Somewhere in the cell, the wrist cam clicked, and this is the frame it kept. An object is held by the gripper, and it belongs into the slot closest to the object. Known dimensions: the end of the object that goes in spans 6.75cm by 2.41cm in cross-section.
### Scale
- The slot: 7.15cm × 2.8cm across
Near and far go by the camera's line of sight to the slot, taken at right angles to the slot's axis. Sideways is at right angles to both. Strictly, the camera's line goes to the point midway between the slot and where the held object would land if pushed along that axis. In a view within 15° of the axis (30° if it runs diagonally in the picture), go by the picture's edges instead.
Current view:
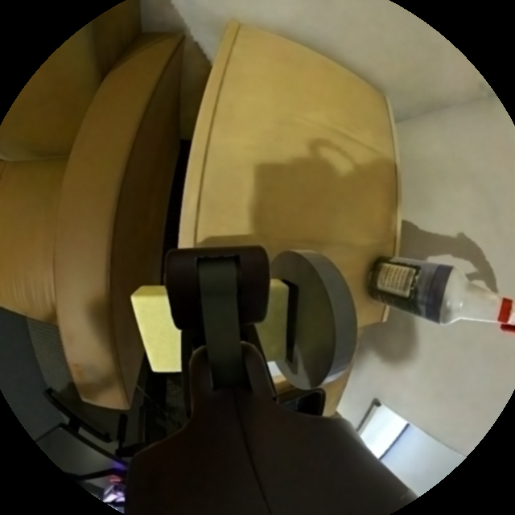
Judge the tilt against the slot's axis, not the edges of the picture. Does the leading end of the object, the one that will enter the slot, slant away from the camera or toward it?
toward
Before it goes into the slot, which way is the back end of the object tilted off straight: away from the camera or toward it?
The back end is tilted 5.6° away from the camera.
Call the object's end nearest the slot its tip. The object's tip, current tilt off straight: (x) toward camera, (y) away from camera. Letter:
x
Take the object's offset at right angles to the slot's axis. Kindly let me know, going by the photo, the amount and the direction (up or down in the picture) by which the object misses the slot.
Up, 2.1 mm
